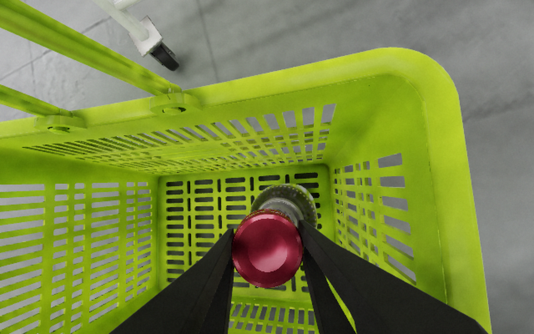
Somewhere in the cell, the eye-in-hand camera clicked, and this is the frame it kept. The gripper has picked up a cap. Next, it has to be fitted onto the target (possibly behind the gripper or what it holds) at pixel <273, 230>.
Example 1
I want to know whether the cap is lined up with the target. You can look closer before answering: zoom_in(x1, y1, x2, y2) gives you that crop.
zoom_in(210, 180, 340, 310)
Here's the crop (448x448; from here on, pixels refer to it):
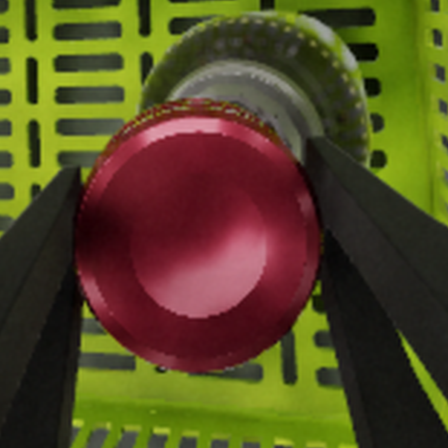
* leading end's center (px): (194, 208)
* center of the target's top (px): (219, 171)
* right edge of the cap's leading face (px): (303, 208)
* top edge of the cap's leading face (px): (194, 96)
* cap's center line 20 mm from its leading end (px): (199, 244)
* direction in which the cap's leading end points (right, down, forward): [-0.04, 0.12, 0.99]
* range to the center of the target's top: 14.5 cm
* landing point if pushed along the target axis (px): (219, 173)
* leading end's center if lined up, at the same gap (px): (195, 205)

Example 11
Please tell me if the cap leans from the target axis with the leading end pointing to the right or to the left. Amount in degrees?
left, 15°

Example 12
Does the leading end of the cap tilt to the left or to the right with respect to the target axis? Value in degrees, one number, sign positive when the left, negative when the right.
15

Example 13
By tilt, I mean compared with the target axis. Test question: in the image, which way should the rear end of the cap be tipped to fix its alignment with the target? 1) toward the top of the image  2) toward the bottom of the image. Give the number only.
2

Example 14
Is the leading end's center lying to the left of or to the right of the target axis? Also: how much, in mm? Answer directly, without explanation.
0 mm

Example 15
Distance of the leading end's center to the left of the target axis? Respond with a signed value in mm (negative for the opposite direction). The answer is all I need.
0

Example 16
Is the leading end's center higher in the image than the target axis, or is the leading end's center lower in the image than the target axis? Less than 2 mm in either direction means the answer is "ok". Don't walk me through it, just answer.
ok
